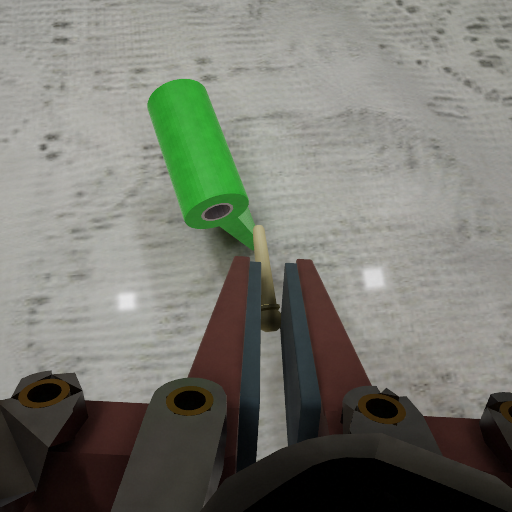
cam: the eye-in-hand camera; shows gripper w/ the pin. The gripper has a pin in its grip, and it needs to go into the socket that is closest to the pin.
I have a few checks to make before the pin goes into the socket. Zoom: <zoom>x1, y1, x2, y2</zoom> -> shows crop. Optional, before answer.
<zoom>160, 130, 380, 350</zoom>
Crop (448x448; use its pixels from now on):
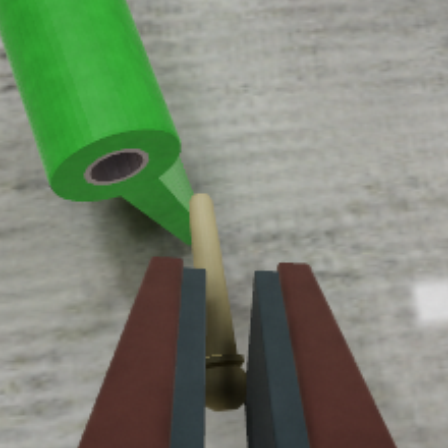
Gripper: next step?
Tilt the pin's tail end 13.3 degrees right and 6.4 degrees towards the camera, pivoting on its leading end. Move the pin 9.7 mm left and 3.4 mm away from the camera. Then guide it straight in.
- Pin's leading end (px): x=199, y=195
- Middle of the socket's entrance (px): x=116, y=167
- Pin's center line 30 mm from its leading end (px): x=226, y=410
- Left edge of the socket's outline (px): x=90, y=177
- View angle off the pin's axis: 73.4 degrees
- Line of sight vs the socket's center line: 63.8 degrees
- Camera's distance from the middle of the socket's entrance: 14.5 cm
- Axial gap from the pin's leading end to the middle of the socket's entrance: 10.4 mm
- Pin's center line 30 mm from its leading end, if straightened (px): x=276, y=394
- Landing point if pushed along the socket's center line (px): x=175, y=134
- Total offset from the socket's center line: 10.3 mm
